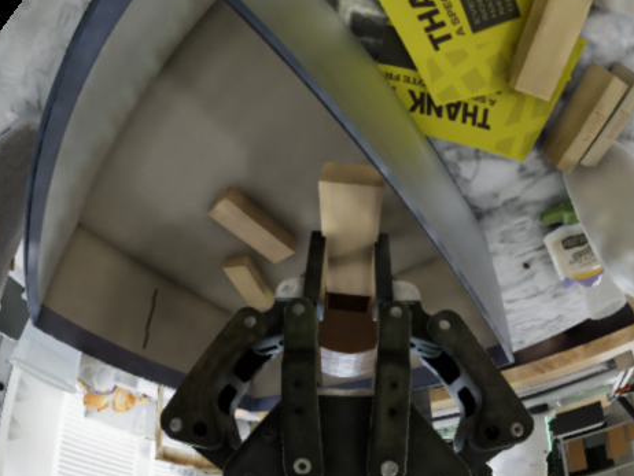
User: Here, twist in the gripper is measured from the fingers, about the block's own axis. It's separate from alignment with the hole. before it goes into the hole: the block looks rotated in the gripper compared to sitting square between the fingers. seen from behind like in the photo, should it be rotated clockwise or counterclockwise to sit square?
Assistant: counterclockwise
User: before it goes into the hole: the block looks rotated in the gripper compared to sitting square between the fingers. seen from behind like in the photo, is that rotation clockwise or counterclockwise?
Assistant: clockwise
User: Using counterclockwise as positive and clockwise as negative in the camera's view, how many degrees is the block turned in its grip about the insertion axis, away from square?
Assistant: -5°
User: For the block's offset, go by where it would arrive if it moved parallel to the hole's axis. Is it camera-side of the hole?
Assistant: No.
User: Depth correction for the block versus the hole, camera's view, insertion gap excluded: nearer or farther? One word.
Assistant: nearer
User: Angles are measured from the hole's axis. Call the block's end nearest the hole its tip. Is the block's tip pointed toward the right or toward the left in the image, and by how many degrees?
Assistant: Toward the right, 4°
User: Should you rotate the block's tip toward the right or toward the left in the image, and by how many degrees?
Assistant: Toward the left, 4°
